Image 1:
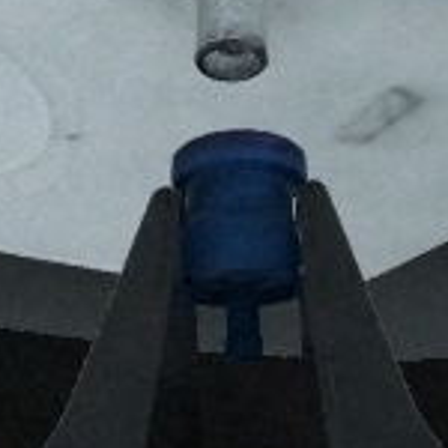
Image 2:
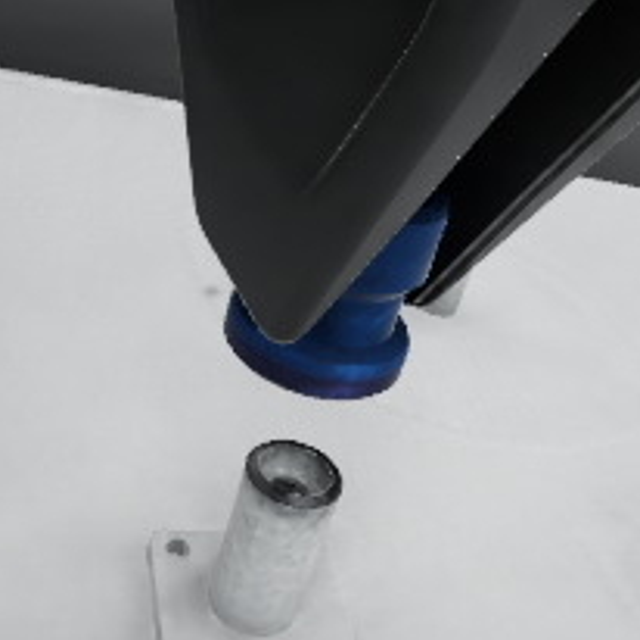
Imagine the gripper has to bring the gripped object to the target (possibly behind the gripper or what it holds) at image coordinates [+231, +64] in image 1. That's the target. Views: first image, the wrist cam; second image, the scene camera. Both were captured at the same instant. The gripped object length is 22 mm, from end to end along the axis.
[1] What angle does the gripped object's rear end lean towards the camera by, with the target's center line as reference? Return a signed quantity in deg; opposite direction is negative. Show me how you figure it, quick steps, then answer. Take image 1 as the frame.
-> If it were straight, the gripped object would be seen about 64° from end-on
It's seen about 64° from end-on
Its rear end leans 64 - 64 = 0°
Answer: 0

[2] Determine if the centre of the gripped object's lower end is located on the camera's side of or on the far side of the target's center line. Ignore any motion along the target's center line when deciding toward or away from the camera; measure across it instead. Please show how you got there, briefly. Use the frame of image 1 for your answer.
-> Image 1: leading end at (238, 158), target at (231, 64)
Image 2: leading end at (311, 348), target at (295, 469)
Let g be the gap along the axis, d the offset away from image 1's camera, and s the offset to the right in image 1
s ≈ 0.8 mm
In image 1 it looks 10.2 mm out along the axis: 0.84 g + 0.55 d = 10.2
In image 2 it looks -1.8 mm across the axis (right is positive): -0.76 d - 0.65 s = -1.8
Solving: g = 11.0 mm, d = 1.7 mm
Answer: Far side
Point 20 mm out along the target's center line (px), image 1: (231, 230)
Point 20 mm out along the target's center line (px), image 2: (364, 259)
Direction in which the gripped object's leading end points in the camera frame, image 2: [-0.25, 0.85, 0.46]
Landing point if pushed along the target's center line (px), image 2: (277, 458)
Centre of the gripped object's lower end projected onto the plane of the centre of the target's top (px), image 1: (238, 72)

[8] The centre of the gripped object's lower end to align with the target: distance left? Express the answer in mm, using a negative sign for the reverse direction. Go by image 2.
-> -1.8

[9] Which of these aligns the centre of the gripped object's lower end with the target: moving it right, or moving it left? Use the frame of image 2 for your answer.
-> Right
